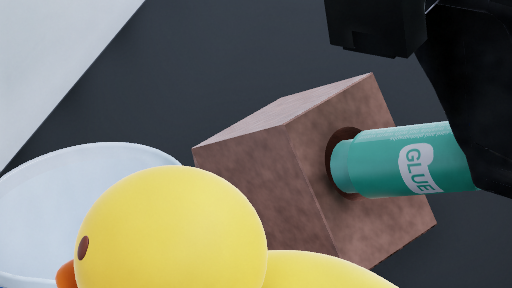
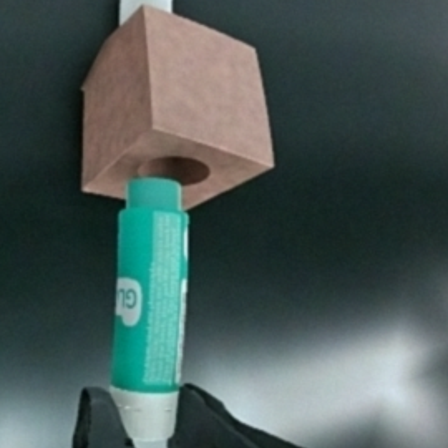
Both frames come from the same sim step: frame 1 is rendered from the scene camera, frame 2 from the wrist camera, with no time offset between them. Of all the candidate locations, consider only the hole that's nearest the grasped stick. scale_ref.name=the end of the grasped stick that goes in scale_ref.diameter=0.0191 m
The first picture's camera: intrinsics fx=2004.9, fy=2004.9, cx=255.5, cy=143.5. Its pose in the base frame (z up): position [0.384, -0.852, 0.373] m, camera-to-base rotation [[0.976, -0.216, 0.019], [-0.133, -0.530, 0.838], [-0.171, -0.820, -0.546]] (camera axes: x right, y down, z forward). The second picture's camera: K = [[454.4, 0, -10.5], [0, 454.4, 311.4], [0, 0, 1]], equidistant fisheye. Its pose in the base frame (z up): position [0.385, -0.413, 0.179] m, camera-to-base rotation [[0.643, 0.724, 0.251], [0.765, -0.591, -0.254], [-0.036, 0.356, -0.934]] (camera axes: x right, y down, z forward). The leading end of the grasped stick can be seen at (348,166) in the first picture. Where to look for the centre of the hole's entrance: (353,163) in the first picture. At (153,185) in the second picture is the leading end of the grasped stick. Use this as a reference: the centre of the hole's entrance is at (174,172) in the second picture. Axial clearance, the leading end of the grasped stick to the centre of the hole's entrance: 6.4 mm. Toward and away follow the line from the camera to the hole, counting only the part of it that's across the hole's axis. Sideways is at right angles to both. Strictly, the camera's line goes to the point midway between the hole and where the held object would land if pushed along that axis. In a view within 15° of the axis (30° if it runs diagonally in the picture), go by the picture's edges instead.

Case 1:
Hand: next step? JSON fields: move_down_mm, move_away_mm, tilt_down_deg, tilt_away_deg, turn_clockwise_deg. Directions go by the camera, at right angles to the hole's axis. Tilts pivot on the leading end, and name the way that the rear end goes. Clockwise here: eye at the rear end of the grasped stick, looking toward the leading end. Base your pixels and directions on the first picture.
{"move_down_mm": -0.4, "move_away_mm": 8.1, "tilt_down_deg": -6, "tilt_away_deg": -5, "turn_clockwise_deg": 0}
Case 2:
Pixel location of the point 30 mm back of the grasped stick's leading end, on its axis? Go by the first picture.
(430,158)
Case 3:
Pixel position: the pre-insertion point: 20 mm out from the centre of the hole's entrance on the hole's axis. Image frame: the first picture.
(401,152)
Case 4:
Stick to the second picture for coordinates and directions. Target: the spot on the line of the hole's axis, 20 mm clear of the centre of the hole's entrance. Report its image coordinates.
(175,238)
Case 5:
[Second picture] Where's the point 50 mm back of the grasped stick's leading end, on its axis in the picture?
(146,366)
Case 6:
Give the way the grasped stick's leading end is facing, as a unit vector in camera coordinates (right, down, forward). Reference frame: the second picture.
[0.05, -1.00, -0.04]
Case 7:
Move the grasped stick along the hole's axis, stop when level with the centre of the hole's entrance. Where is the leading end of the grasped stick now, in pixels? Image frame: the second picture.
(153,164)
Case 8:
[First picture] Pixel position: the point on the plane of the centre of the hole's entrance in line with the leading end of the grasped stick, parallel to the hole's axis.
(333,170)
